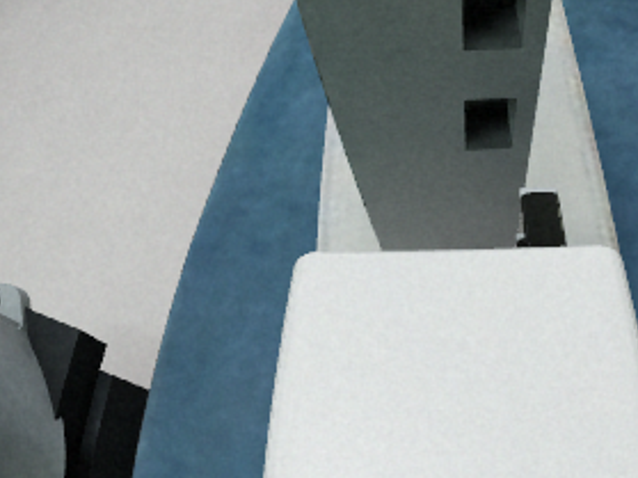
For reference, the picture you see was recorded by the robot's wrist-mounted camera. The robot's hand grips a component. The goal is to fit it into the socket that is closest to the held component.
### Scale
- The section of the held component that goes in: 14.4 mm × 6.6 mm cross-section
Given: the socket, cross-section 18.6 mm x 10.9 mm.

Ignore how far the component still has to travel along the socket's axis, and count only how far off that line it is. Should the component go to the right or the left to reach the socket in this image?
The left

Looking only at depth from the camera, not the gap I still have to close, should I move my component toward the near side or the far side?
Toward the far side.

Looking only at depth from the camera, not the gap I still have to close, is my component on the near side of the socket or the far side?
It's on the near side.

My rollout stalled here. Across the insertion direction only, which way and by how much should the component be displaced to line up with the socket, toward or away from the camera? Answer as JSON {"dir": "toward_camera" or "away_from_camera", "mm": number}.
{"dir": "away_from_camera", "mm": 8}

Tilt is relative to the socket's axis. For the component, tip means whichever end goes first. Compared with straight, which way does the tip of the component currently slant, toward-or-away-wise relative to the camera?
Away from the camera

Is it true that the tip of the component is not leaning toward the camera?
Yes
